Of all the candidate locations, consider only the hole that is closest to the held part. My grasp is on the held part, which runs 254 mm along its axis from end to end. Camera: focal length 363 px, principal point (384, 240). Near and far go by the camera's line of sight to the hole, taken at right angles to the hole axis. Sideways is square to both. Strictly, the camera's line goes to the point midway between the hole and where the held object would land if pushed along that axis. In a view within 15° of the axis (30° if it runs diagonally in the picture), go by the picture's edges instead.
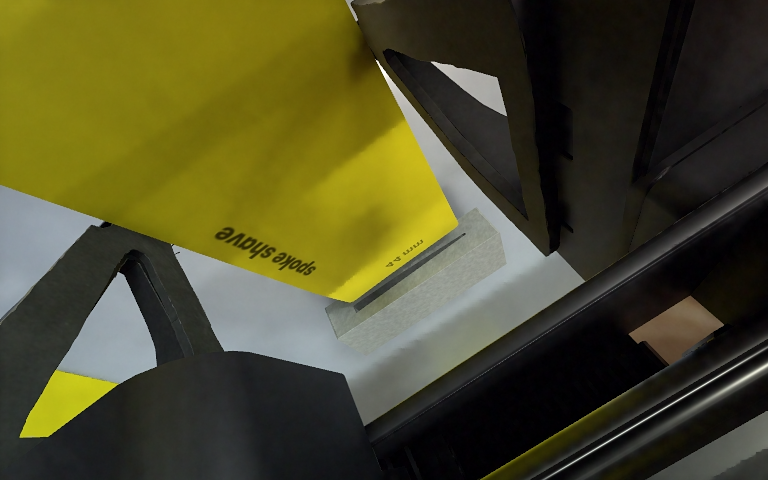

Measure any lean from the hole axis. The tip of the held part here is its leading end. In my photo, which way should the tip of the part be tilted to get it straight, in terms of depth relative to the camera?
Toward the camera
